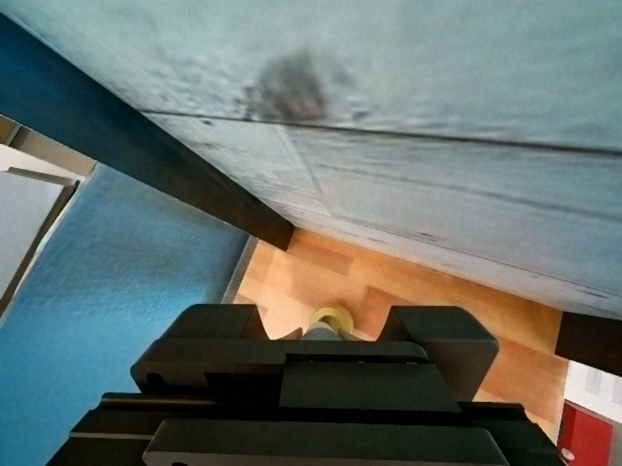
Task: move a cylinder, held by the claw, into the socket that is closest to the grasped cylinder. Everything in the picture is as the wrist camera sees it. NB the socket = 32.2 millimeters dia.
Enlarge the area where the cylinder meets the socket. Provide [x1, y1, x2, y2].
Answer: [270, 280, 370, 380]
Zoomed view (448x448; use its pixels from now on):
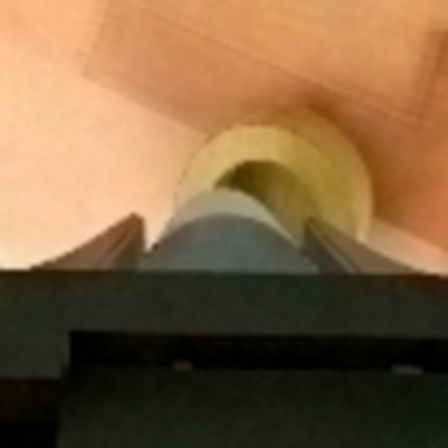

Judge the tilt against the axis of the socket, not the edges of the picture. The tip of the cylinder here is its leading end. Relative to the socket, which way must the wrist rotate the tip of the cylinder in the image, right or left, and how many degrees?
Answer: Right, 15 degrees

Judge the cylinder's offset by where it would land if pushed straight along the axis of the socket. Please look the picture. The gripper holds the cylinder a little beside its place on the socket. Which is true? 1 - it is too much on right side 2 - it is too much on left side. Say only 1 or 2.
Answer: 2

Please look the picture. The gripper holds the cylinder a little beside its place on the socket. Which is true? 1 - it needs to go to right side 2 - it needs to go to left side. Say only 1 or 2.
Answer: 1

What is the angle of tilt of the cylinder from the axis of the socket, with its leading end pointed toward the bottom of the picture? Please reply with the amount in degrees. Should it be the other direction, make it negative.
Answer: 9
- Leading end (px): [222, 257]
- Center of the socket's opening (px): [262, 224]
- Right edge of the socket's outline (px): [323, 229]
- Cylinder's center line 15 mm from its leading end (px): [222, 265]
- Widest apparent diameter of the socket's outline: 135 px
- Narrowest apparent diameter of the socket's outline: 117 px
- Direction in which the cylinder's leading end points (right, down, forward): [0.04, 0.39, 0.92]

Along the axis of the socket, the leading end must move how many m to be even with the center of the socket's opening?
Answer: Hard to tell at this size: roughly 0.0080 to 0.0340 m. A closer look would help.
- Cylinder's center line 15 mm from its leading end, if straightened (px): [204, 277]
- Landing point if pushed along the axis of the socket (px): [250, 224]
